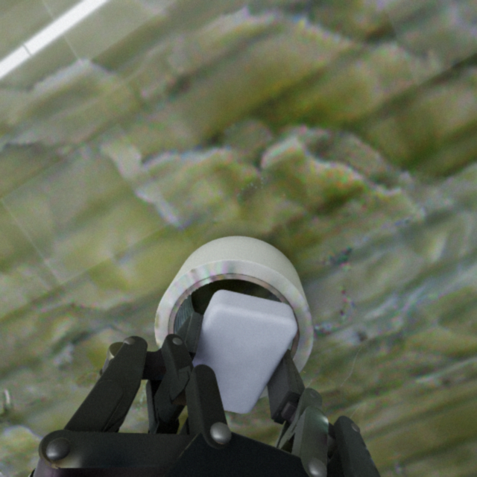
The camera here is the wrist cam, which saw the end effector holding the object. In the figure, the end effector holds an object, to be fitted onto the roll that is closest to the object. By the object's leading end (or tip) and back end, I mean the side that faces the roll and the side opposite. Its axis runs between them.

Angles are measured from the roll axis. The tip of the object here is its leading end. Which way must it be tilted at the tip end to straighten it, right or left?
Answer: right

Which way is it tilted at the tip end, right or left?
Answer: left

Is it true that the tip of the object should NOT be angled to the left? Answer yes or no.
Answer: yes
